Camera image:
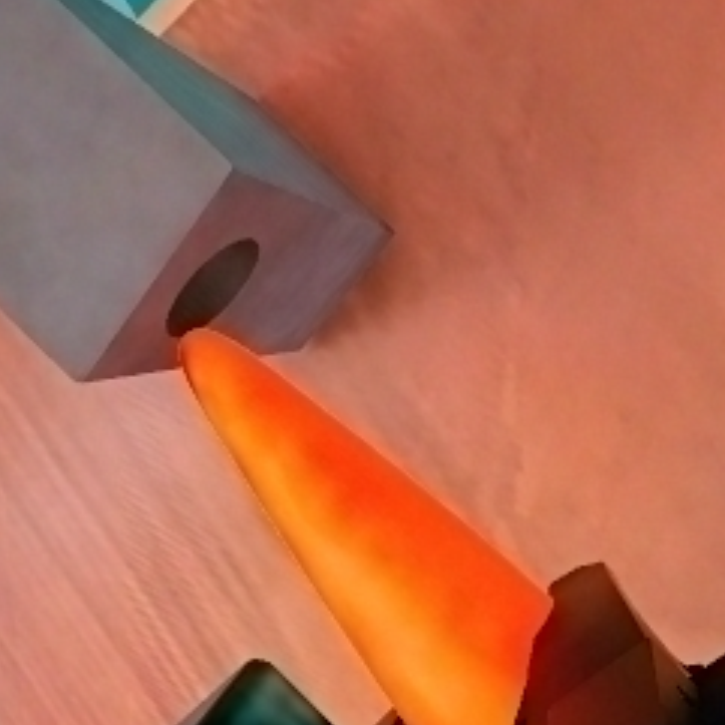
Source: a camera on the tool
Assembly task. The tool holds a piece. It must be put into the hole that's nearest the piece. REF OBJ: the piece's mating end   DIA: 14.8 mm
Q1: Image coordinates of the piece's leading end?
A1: (187, 334)
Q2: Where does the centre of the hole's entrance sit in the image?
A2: (213, 289)
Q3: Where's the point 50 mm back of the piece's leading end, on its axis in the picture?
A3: (418, 594)
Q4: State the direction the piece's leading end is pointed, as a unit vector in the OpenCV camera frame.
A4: [-0.67, -0.74, 0.04]
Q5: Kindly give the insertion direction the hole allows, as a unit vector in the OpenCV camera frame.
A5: [-0.72, -0.69, 0.03]
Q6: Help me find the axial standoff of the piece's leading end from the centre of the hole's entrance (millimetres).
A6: 2.1 mm
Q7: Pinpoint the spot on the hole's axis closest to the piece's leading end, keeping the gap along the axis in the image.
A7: (224, 299)
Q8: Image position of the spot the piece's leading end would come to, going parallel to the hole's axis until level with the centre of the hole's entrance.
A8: (176, 324)
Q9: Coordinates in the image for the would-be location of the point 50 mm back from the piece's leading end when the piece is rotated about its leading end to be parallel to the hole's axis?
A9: (438, 574)
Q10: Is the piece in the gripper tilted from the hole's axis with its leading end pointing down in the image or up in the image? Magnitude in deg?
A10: Up, 4°
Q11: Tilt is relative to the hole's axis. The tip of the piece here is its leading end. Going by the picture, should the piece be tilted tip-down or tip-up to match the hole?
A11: tip-down
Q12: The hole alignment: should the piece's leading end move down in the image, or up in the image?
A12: Up
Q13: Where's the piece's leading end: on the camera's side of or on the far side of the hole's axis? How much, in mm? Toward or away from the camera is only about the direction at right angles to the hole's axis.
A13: Camera's side, 1.1 mm
